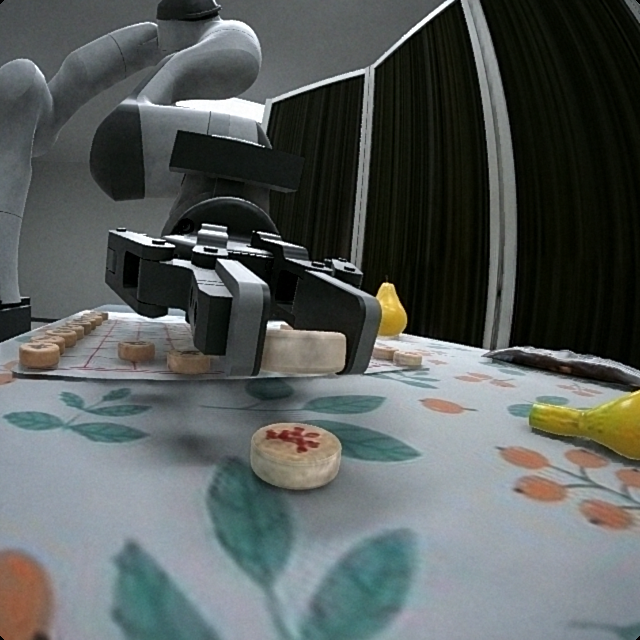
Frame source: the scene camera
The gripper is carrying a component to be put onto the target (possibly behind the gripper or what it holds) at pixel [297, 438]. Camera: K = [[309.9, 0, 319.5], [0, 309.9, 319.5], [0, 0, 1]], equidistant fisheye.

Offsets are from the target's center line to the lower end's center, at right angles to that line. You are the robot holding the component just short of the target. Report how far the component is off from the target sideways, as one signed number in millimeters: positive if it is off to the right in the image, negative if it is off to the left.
-2.0 mm

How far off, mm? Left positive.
2.0 mm

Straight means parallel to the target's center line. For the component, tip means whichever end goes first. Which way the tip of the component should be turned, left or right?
It should be turned to the left.

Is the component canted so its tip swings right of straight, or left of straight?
Right

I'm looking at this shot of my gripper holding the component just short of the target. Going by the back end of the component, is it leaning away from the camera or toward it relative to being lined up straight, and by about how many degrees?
Away from the camera, 7°

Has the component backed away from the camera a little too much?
No

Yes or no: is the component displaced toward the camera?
Yes
